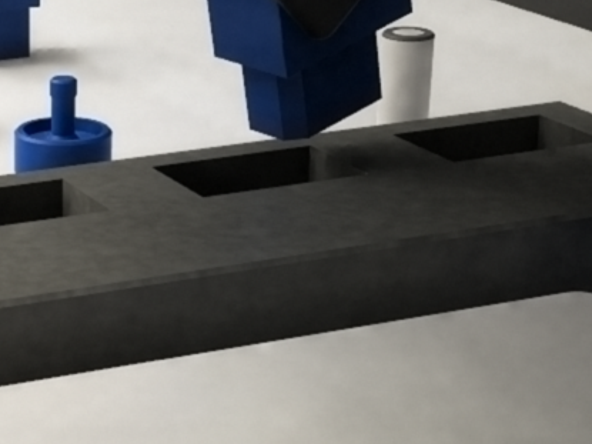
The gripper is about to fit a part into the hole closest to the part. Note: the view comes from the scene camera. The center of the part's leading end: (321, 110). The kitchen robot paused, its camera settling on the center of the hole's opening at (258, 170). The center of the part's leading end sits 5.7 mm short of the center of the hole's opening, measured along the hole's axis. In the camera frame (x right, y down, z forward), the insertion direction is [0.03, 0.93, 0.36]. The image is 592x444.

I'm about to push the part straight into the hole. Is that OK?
Not yet. Tilt the part's back end 8° right and 10° away from the camera, pivoting on its leading end. Turn it 14° clockwise, as seen from its back end. Shift the part 7.1 mm left and 7.1 mm towards the camera. Then slide it straight in.
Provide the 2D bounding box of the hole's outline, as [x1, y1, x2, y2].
[151, 145, 368, 197]
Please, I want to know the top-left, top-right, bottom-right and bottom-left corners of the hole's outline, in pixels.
(151, 166), (310, 145), (368, 174), (203, 197)
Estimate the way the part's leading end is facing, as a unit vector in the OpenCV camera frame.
[0.20, 0.85, 0.48]
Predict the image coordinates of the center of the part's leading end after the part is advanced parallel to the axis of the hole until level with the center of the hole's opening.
(319, 155)
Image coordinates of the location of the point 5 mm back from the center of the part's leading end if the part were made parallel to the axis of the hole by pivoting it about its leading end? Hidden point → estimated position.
(323, 70)
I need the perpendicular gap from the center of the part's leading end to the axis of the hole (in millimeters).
10.0 mm
